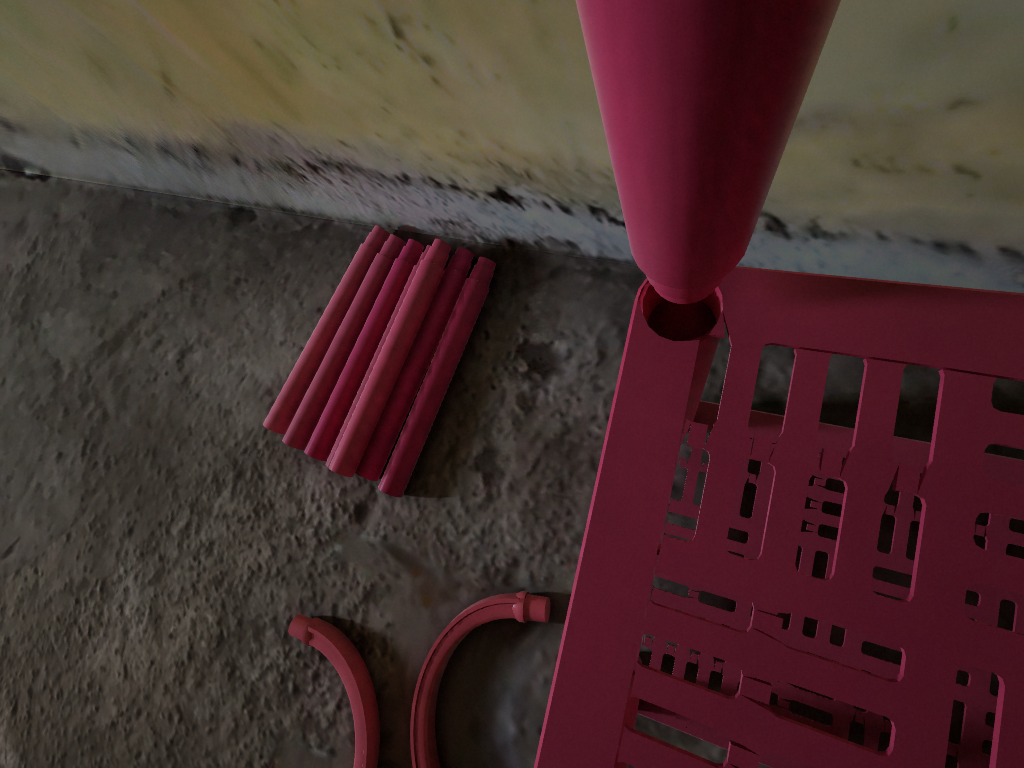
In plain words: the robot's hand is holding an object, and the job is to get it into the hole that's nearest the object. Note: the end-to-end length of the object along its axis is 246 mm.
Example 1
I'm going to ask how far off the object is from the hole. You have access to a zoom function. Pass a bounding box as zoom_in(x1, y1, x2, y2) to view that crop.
zoom_in(470, 60, 840, 430)
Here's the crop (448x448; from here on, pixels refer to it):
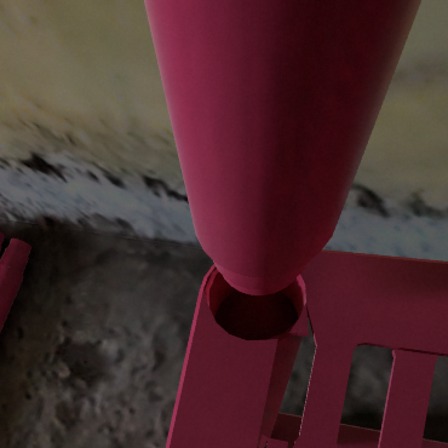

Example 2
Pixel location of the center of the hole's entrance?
(256, 296)

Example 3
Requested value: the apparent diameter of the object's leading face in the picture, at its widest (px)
89 px

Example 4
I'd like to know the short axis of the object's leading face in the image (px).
79 px

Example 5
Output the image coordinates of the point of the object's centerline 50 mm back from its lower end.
(269, 136)

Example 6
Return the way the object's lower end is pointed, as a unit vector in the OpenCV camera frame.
[0.31, 0.11, 0.94]

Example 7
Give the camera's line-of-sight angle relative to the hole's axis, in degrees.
19°

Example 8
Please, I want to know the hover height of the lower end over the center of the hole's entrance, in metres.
0.0107 m

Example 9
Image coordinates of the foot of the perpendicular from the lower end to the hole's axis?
(256, 280)

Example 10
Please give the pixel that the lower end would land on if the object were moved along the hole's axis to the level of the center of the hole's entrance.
(260, 273)

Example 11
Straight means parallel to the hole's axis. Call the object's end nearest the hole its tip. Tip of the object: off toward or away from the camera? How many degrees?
Away, 4°

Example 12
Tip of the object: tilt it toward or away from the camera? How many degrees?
Toward, 4°

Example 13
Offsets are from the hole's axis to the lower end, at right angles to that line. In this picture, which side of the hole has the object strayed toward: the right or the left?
It has strayed toward the right.

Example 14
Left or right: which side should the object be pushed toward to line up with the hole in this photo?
left

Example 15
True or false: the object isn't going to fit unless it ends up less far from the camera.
True

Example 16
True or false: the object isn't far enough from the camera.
False

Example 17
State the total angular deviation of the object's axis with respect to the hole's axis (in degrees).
4°
